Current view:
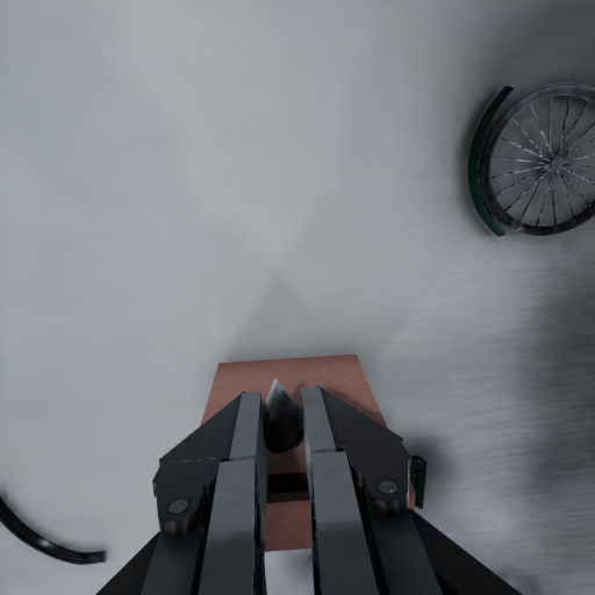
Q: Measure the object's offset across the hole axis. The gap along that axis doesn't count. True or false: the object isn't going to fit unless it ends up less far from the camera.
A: True
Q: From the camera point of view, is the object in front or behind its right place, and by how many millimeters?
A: Behind, 9.2 mm
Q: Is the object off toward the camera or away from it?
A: away
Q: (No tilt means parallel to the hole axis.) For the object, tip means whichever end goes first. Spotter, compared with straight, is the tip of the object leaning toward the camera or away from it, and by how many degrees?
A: Away from the camera, 5°
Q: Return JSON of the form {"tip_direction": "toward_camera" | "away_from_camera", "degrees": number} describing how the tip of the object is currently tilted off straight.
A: {"tip_direction": "away_from_camera", "degrees": 5}
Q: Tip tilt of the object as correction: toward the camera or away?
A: As correction, the tip should be tilted 5° toward the camera.
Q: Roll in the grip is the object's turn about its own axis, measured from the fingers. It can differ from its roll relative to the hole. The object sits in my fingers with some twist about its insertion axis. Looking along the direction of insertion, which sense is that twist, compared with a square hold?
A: Counterclockwise
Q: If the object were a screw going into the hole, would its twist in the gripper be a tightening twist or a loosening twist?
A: It would be a loosening twist of 17 degrees.
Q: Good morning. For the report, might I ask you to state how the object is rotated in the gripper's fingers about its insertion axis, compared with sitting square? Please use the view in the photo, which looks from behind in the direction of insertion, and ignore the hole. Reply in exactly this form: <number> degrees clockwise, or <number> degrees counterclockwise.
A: 17 degrees counterclockwise
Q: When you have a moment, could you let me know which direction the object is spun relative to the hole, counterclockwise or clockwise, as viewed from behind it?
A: Counterclockwise
